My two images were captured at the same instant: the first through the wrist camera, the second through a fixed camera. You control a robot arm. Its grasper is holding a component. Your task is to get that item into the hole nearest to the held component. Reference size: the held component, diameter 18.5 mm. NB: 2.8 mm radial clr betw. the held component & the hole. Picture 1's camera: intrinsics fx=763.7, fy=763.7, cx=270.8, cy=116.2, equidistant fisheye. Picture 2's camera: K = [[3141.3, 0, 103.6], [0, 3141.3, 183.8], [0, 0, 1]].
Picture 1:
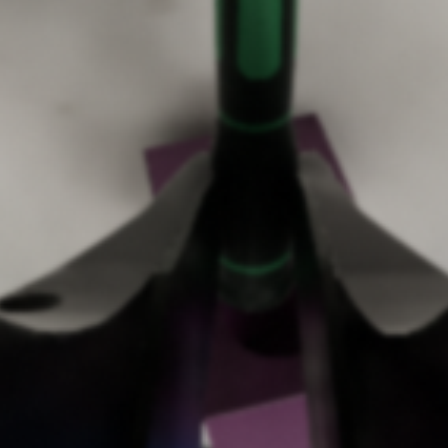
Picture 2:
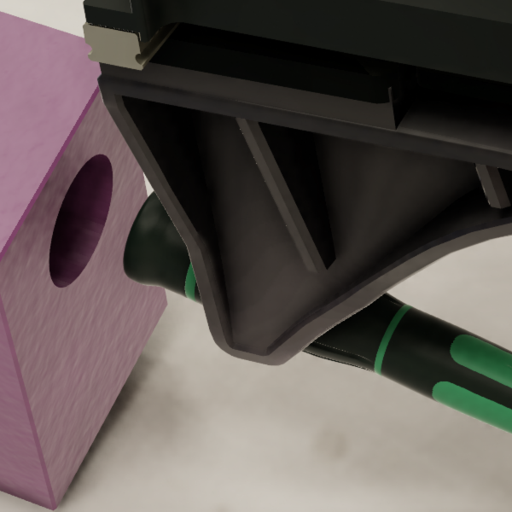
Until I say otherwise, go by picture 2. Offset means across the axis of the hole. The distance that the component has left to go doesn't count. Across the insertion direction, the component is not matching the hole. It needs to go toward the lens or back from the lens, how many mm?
Toward the lens, 5 mm.

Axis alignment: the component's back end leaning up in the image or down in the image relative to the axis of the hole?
down

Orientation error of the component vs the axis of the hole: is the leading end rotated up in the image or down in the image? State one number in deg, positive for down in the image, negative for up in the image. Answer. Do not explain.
-5
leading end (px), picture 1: (252, 279)
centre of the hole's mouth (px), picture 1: (278, 309)
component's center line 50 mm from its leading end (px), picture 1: (255, 96)
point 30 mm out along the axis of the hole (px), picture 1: (274, 228)
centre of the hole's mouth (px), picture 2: (81, 221)
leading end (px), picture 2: (145, 227)
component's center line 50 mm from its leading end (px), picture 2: (403, 344)
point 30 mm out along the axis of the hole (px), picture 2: (239, 274)
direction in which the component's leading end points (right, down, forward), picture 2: [-0.86, -0.39, 0.33]
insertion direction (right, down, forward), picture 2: [-0.89, -0.30, 0.34]
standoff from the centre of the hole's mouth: 10 mm
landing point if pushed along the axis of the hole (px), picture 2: (95, 210)
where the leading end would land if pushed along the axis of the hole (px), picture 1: (254, 303)

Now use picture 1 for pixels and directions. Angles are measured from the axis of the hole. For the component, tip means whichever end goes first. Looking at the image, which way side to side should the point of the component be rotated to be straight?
Right
